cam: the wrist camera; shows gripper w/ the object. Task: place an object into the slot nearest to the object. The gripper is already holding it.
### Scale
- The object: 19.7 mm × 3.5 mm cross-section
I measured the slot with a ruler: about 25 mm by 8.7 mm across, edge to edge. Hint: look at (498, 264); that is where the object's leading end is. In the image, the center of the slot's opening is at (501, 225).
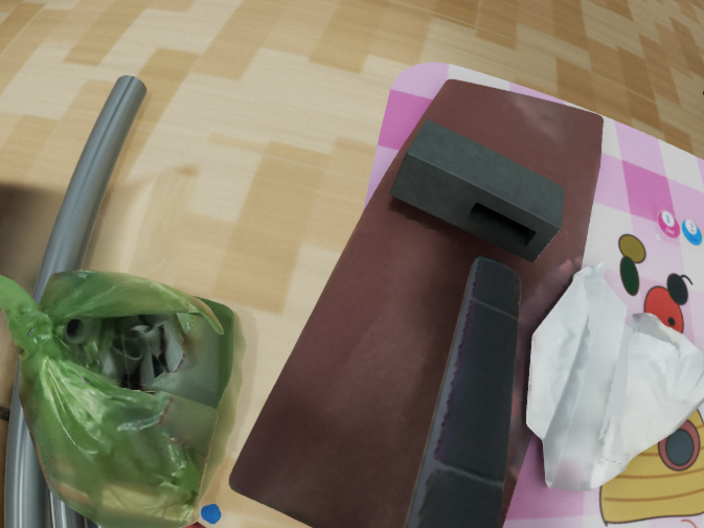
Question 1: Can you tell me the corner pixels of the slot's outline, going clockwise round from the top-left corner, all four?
(476, 201), (536, 232), (525, 247), (466, 218)

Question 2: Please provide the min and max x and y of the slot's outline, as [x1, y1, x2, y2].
[466, 201, 536, 247]

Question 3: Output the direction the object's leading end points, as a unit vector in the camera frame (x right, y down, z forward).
[0.15, -0.51, 0.85]

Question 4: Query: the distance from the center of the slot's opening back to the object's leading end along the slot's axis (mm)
4.0 mm

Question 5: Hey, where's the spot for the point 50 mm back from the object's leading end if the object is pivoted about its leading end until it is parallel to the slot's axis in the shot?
(473, 373)

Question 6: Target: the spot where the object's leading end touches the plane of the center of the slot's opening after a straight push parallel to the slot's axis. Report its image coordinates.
(499, 258)

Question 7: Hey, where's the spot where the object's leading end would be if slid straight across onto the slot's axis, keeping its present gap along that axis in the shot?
(500, 231)

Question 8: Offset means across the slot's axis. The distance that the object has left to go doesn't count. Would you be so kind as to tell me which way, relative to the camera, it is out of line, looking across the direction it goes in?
Away from the camera

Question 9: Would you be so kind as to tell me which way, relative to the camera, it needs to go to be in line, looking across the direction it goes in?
Toward the camera

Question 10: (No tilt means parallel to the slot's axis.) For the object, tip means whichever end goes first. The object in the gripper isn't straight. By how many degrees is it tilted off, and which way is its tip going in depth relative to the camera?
15°, tip away from the camera

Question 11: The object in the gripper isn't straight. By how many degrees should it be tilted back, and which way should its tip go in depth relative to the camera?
15°, tip toward the camera

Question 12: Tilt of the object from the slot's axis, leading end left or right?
Left

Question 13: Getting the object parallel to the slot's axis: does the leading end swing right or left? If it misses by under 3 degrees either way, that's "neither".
neither
